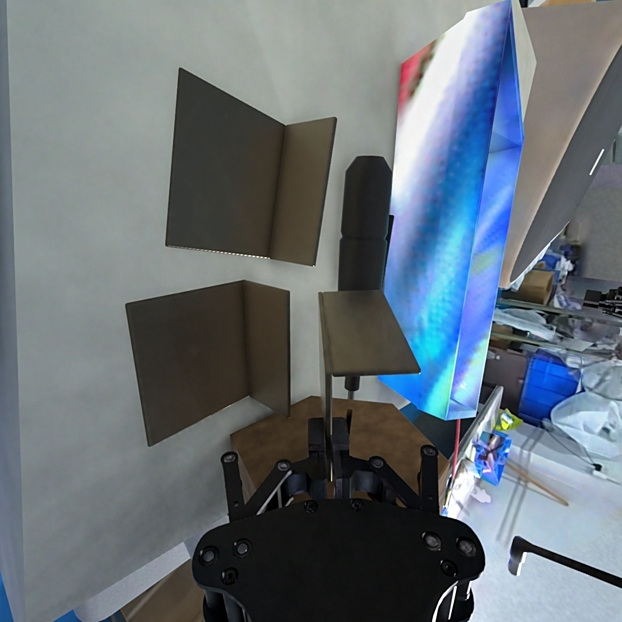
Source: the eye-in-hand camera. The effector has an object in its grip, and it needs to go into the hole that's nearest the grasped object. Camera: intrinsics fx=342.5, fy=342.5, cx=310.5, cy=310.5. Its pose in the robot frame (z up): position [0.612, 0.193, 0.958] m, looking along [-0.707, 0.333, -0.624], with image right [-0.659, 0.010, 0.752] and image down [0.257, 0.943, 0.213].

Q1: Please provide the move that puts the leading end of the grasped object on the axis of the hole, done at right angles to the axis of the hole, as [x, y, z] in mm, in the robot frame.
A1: [-5.8, 0.0, 10.7]
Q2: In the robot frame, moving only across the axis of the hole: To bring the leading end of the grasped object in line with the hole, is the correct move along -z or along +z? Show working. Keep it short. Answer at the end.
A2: Move right ≈ 12.0 mm, along [-0.60, 0.00, 0.80]
Move farther from the camera ≈ -1.8 mm, along [-0.80, 0.00, -0.60]
z: 12.0 × 0.8 + -1.8 × -0.6 = 10.7 mm
Final answer: +z
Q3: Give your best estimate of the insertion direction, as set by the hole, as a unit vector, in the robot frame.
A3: [0.00, 1.00, 0.00]
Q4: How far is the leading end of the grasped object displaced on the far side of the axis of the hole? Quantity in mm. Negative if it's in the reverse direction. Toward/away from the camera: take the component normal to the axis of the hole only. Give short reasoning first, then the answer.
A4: Leading end at [324, 423], hole at [344, 448]
Gap along the axis ≈ 16.6 mm
Pushed straight in, it lands at [324, 445]
Its miss has a component of 2.0 px farther from the camera
Scale that way ≈ 1.13 px/mm
Offset = 2.0 / 1.13 = 1.8 mm
Final answer: +1.8
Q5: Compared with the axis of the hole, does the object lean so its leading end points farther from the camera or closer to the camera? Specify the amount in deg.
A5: 9° farther
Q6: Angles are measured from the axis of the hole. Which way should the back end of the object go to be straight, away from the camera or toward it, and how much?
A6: Away from the camera, 9 degrees.
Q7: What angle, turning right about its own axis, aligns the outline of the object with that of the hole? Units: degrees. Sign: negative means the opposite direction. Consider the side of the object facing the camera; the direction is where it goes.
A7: -12
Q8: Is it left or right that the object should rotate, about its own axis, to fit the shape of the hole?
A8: left
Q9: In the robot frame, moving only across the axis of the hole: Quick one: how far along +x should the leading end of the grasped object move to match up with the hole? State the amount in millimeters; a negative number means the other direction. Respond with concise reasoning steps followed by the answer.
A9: Move right ≈ 12.0 mm, along [-0.60, 0.00, 0.80]
Move farther from the camera ≈ -1.8 mm, along [-0.80, 0.00, -0.60]
x: 12.0 × -0.6 + -1.8 × -0.8 = -5.8 mm
Final answer: -5.8
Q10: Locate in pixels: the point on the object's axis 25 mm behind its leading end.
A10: [324, 391]
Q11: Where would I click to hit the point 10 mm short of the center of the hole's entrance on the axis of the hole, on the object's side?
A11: [344, 434]
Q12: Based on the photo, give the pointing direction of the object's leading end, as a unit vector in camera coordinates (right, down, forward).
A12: [0.03, 0.88, 0.47]
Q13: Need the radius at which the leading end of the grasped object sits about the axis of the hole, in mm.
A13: 12.1
